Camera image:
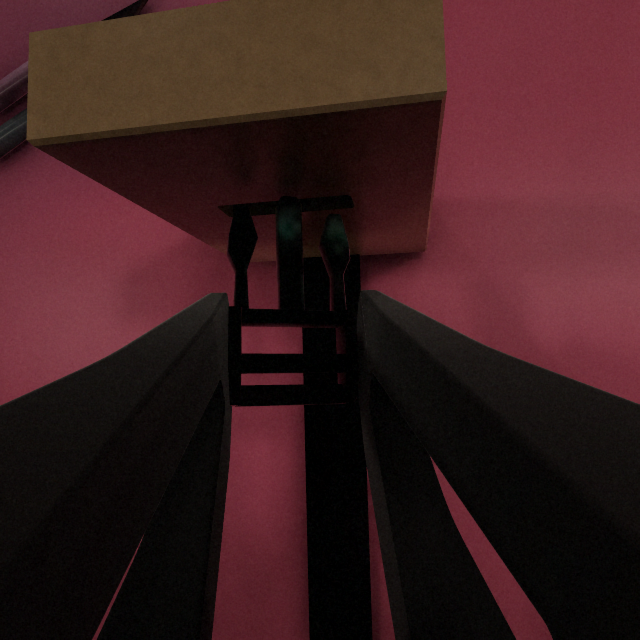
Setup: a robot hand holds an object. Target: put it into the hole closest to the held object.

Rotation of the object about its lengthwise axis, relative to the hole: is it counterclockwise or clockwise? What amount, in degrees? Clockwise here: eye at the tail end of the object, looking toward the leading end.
26° clockwise

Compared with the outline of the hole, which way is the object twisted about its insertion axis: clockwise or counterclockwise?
It's twisted clockwise.

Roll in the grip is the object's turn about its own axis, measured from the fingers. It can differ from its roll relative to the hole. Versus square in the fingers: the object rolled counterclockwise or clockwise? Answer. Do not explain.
Clockwise

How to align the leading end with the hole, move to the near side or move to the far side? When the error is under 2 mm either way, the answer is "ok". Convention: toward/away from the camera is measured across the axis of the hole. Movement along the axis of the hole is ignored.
Far side

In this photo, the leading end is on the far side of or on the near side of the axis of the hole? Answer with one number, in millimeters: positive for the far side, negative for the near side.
-7

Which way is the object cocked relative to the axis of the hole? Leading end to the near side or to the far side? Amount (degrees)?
7° to the far side

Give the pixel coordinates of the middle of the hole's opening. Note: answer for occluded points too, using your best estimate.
(286, 206)

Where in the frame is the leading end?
(288, 199)

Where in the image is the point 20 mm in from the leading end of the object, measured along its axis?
(290, 310)

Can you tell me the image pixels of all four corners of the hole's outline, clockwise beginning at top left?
(215, 206), (350, 194), (355, 207), (230, 217)

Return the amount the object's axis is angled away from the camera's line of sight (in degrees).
65

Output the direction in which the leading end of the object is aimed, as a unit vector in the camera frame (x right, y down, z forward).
[-0.04, -0.98, 0.20]

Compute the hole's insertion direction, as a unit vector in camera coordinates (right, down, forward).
[-0.02, -1.00, 0.08]

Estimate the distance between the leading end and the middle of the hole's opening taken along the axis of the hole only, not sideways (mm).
1

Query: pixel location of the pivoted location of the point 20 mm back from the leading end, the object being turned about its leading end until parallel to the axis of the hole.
(290, 312)

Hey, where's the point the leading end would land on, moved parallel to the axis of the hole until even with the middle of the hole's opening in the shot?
(288, 194)
